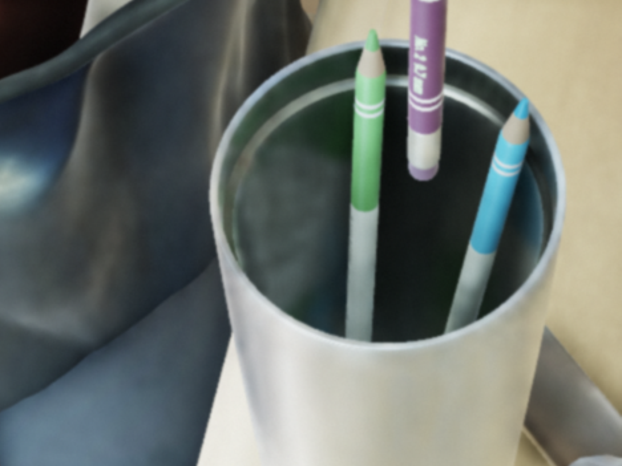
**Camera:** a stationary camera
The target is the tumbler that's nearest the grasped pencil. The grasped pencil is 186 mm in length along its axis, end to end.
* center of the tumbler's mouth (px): (387, 188)
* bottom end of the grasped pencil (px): (423, 170)
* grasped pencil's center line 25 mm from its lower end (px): (425, 109)
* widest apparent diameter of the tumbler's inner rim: 341 px
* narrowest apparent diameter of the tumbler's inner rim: 296 px
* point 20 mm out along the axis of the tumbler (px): (387, 143)
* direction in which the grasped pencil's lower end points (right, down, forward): [0.04, 0.45, 0.89]
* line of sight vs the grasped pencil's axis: 29 degrees
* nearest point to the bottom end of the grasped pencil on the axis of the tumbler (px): (387, 134)
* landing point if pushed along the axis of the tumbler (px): (421, 222)
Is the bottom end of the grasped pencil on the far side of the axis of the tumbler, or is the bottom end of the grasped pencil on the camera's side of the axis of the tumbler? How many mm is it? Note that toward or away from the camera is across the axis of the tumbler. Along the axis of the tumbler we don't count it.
8.5 mm to the camera's side
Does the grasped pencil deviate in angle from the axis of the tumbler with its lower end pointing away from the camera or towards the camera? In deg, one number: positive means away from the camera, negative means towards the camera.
0
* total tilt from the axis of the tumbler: 0 degrees
